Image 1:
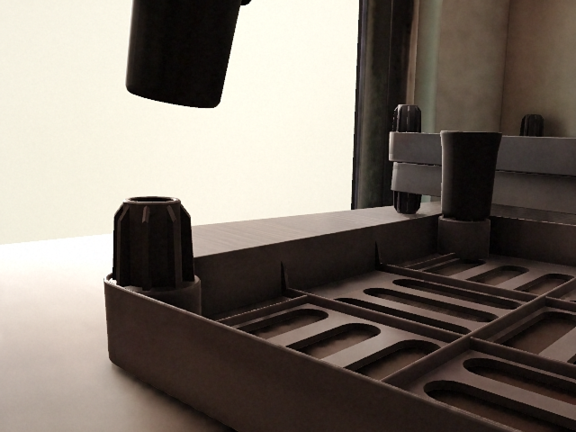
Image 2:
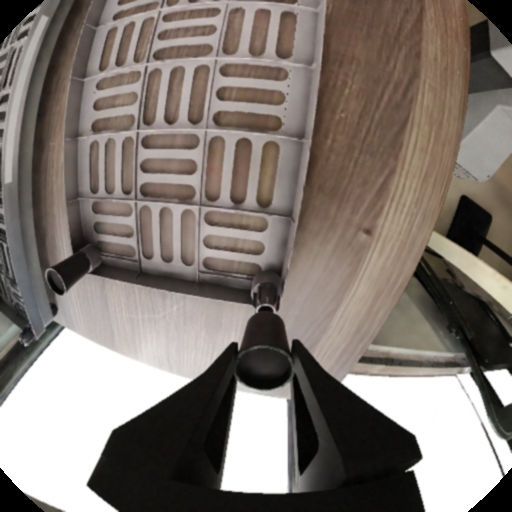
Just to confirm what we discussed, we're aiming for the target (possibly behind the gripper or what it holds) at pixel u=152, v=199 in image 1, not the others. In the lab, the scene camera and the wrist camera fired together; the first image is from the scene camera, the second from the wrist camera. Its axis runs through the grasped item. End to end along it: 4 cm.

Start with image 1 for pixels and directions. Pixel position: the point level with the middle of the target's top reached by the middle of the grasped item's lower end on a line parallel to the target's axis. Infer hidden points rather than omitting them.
(173, 202)
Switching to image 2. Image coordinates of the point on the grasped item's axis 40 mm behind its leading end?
(263, 370)
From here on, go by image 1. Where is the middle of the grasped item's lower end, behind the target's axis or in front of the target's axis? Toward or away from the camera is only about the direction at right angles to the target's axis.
in front
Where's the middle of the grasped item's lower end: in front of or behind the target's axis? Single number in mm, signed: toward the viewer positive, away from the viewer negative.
6
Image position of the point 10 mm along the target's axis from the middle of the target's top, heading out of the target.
(152, 159)
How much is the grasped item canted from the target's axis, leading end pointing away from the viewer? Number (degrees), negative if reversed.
9
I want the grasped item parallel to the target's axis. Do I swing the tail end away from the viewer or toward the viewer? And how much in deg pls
away, 9°
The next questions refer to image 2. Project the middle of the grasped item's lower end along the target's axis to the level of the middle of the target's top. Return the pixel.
(266, 302)
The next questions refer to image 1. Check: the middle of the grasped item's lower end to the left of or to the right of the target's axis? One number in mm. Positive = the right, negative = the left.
5
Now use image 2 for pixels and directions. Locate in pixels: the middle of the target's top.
(265, 311)
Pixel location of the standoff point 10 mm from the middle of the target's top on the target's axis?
(265, 321)
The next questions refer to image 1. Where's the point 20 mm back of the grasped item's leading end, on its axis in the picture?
(185, 12)
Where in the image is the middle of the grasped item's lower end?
(172, 98)
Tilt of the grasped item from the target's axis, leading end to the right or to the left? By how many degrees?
left, 8°
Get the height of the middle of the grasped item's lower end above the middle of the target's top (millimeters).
25 mm
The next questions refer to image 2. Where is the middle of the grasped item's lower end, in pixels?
(265, 327)
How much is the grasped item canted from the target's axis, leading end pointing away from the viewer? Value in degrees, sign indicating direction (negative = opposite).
13
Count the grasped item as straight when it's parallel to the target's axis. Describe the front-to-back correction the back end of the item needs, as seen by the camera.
Leaning away from the camera
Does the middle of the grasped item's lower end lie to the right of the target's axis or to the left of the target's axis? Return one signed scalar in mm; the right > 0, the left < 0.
0
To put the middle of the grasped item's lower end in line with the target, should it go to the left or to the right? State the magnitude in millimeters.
0 mm
